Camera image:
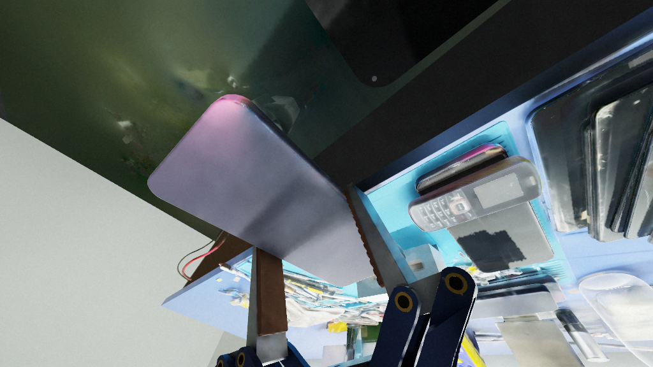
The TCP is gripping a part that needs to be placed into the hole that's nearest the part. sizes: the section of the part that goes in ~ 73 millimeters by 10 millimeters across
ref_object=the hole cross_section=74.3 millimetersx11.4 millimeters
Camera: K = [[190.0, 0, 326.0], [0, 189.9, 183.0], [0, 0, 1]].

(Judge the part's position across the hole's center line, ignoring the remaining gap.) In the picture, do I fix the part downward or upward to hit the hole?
Fix it upward in the picture.

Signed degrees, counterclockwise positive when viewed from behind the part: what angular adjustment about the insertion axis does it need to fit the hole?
-9

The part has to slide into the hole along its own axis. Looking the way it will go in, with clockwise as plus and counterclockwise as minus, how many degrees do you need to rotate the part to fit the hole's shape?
+9°

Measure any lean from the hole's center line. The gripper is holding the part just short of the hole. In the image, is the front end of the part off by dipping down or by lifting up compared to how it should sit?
down

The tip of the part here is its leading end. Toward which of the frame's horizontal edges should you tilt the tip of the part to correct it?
Toward the top edge

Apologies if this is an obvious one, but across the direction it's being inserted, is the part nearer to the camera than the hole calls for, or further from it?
nearer

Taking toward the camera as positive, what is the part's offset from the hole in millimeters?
21.6 mm

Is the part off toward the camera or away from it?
toward
